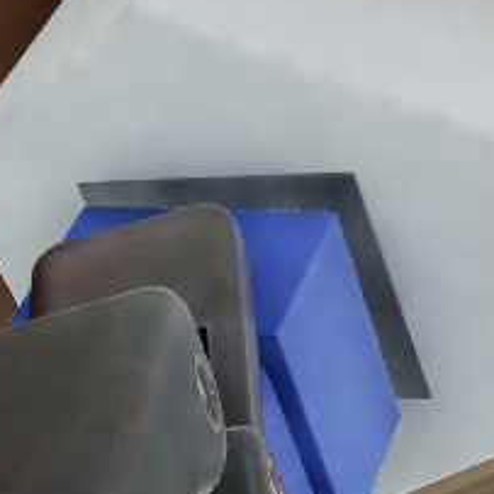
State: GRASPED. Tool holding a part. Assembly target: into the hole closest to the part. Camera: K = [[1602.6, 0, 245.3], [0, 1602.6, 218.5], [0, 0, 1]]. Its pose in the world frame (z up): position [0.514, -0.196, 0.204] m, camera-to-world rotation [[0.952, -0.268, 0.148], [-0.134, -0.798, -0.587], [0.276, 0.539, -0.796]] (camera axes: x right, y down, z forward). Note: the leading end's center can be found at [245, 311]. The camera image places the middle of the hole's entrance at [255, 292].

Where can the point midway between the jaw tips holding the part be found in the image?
[191, 367]
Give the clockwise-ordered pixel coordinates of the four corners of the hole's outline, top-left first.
[75, 182], [353, 171], [432, 399], [175, 391]
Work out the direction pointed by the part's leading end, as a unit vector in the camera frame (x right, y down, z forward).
[0.36, -0.65, 0.67]
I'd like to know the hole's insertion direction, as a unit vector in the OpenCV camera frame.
[0.33, -0.65, 0.68]
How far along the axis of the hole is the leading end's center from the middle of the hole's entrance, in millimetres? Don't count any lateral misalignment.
1.9 mm
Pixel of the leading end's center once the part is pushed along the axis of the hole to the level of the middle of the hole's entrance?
[250, 299]
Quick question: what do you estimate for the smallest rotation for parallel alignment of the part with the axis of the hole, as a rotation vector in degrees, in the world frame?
[0, 2, 0]
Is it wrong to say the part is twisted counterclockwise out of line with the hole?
Yes
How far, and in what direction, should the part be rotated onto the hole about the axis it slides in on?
2 degrees counterclockwise
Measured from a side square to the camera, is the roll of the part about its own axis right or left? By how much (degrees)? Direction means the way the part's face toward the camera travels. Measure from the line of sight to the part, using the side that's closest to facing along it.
left, 36°
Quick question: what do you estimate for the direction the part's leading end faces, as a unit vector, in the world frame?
[0.61, 0.08, -0.79]
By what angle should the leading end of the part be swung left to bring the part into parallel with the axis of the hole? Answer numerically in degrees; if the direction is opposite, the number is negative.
1
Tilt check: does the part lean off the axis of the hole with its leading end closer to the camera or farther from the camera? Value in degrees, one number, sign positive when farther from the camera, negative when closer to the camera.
-1
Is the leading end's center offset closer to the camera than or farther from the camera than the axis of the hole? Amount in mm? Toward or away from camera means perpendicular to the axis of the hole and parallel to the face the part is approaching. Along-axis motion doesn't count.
farther, 1.7 mm
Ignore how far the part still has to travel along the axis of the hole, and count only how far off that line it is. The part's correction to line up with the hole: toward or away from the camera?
Toward
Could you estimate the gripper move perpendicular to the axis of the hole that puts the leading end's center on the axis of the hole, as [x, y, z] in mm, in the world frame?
[0.7, 1.4, 0.6]
